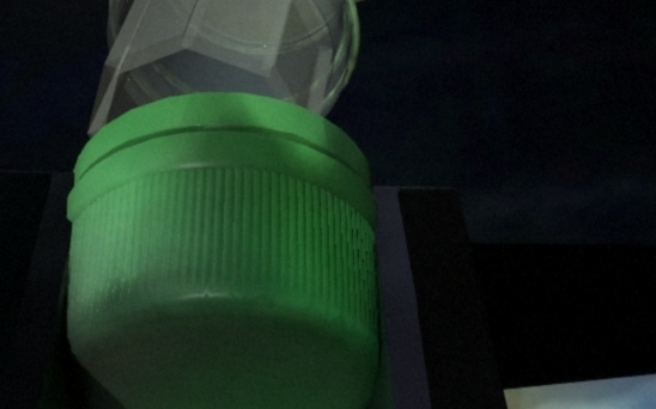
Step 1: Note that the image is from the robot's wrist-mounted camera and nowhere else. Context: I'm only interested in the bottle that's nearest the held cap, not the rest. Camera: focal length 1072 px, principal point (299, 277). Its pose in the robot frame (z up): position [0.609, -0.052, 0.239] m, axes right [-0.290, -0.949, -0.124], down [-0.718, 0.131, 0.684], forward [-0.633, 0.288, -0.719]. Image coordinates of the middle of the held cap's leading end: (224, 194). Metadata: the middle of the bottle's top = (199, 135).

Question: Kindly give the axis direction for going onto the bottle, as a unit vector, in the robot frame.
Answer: [0.00, 0.00, -1.00]
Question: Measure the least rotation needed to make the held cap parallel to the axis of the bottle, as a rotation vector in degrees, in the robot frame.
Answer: [-4, 15, 0]
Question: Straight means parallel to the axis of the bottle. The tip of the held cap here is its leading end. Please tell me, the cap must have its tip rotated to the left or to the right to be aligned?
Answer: To the right.
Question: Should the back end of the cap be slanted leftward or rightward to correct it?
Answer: It should be slanted leftward.
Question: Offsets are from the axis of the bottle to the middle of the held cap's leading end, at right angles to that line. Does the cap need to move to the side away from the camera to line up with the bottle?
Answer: Yes
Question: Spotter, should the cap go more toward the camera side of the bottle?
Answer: No
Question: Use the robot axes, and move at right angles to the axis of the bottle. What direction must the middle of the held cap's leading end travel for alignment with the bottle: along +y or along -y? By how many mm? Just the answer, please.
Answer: 4 mm +y
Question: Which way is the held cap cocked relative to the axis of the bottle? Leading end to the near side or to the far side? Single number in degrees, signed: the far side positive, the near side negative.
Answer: -10
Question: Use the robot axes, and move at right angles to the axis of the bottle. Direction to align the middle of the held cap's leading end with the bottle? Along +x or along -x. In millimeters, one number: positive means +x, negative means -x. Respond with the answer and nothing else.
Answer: 1
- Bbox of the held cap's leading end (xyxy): [72, 90, 373, 276]
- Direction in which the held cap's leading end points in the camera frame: [-0.03, -0.83, 0.55]
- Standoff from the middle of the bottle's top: 8 mm
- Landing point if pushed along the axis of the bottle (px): (240, 136)
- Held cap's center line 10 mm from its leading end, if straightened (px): (201, 276)
